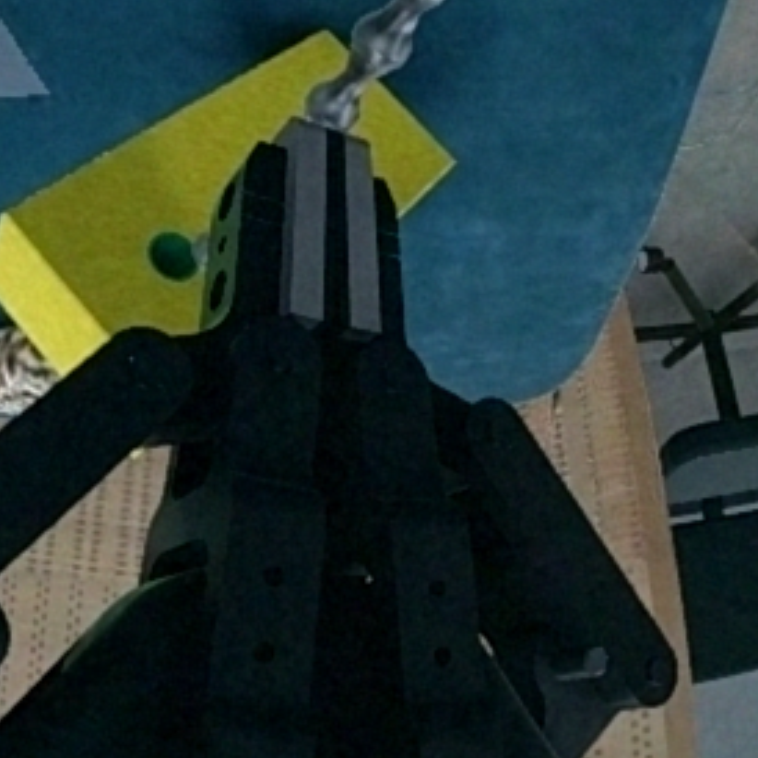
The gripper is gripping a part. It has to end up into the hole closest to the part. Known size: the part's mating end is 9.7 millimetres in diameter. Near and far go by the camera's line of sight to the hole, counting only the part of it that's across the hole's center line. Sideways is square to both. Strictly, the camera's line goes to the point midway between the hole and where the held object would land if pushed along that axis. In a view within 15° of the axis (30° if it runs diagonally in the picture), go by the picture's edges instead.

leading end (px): (211,255)
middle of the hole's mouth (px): (174,256)
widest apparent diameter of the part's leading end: 46 px
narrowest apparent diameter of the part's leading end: 36 px
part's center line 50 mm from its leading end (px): (322,113)
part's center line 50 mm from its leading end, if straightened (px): (322,119)
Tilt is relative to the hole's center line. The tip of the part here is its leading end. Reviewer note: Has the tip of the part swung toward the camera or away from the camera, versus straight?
The tip has swung 2° toward the camera.
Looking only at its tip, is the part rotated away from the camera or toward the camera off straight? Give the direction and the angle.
Toward the camera, 2°
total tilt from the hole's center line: 2 degrees
